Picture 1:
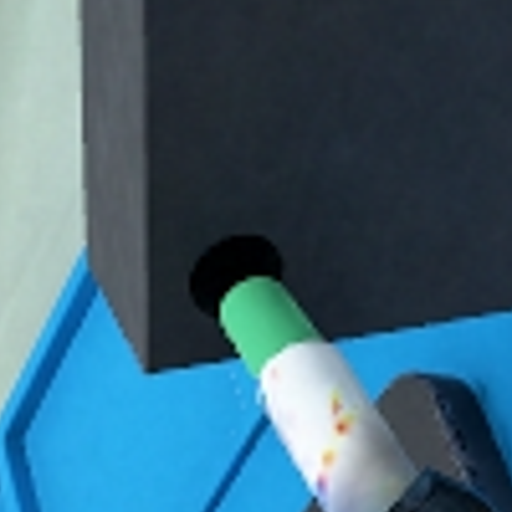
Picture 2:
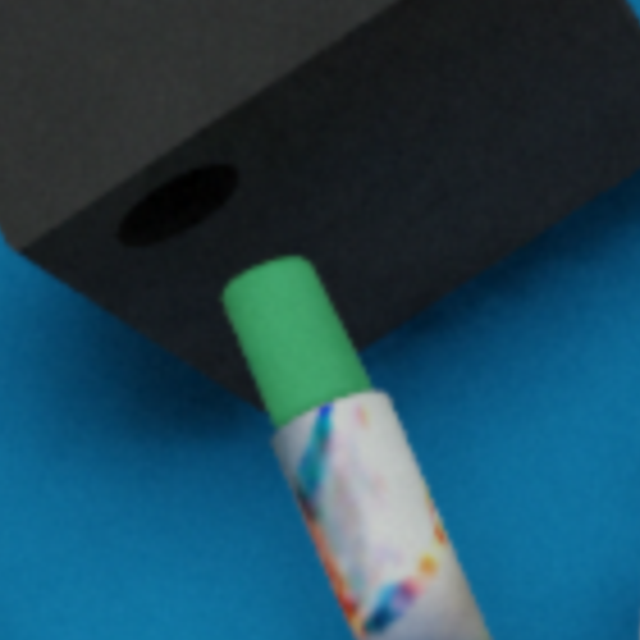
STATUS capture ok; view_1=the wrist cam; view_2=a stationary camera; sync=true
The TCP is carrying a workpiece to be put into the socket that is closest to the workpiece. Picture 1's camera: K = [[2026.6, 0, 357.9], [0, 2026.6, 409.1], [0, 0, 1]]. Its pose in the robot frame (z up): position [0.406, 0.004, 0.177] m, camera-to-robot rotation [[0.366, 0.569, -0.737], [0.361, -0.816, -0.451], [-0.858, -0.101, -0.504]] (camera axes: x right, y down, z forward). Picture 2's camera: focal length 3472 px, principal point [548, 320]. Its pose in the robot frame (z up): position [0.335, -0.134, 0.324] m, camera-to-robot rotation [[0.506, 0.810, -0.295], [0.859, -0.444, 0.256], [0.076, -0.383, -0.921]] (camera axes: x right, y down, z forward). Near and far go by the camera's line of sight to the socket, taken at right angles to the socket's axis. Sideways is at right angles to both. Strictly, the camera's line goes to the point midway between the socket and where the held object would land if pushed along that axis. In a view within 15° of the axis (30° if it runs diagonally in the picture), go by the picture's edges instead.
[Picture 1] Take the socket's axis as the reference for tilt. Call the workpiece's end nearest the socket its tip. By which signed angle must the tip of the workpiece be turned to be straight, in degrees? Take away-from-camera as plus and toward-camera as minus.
+10°
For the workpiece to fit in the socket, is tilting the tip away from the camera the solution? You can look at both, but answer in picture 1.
Yes
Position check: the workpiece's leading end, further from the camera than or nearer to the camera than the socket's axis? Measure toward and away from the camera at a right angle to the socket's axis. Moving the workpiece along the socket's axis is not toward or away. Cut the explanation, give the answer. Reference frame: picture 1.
nearer
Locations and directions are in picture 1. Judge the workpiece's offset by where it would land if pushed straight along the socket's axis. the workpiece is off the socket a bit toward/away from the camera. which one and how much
toward, 4 mm
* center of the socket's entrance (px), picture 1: [236, 277]
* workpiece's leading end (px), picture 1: [250, 300]
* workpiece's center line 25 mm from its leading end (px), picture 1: [352, 468]
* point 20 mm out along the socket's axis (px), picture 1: [301, 382]
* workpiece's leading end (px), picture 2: [263, 273]
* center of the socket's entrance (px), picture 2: [178, 206]
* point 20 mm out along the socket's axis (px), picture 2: [305, 420]
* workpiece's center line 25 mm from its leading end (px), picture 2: [389, 577]
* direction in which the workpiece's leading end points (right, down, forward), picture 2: [-0.39, -0.90, 0.21]
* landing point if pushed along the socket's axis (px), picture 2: [206, 177]
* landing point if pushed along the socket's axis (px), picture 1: [221, 254]
